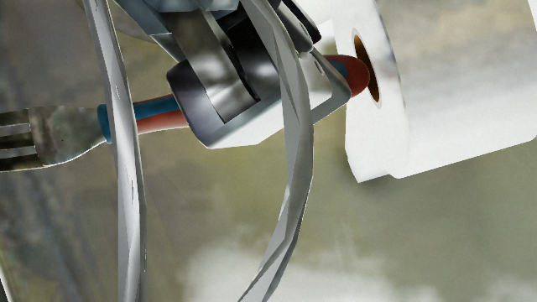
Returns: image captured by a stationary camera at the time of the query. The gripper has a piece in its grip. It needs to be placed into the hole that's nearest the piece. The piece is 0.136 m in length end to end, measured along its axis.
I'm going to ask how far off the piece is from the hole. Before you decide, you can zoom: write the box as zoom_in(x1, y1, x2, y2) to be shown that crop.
zoom_in(300, 10, 450, 160)
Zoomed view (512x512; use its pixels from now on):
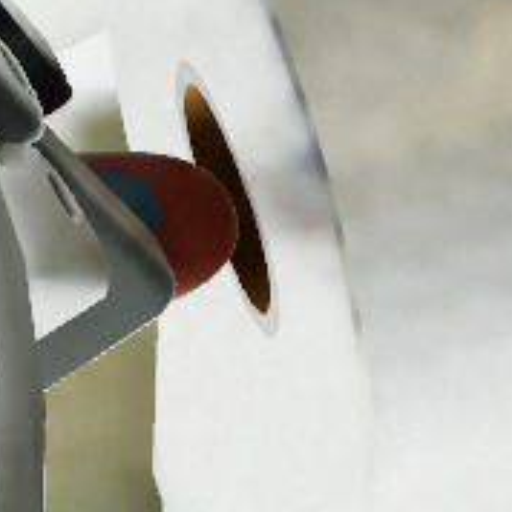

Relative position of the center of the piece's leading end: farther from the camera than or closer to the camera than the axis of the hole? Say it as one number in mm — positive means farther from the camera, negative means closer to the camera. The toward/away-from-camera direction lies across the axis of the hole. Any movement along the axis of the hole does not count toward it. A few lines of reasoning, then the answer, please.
Leading end at (234, 211), hole at (226, 198)
Gap along the axis ≈ 1.7 mm
Pushed straight in, it lands at (251, 206)
Its miss has a component of 21.3 px closer to the camera
Scale that way ≈ 2.46 px/mm
Offset = 21.3 / 2.46 = 8.7 mm
Answer: -8.7

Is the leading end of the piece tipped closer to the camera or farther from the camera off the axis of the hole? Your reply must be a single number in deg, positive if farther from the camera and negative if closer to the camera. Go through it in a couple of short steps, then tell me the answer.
If it were straight, the piece would be seen about 77° from end-on
It's seen about 71° from end-on
Its rear end leans 77 - 71 = 6° closer to the camera, so its leading end points farther from the camera
Answer: +6

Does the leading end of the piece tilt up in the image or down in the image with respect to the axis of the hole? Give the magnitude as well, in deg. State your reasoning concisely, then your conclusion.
Leading end at (234, 211)
10 mm back along its center line: (133, 229)
If it were straight, that would be at (132, 239)
The difference has a component of 8.7 px up in the image
At about 10.74 px/mm, that's 8.7 / 10.74 = 0.8 mm
Its rear end leans asin(0.8 / 10) = 5° that way, so its leading end points down in the image
Answer: Down, 5°
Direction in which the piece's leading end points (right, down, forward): [0.95, -0.19, 0.25]
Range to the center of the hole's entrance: 48.9 cm
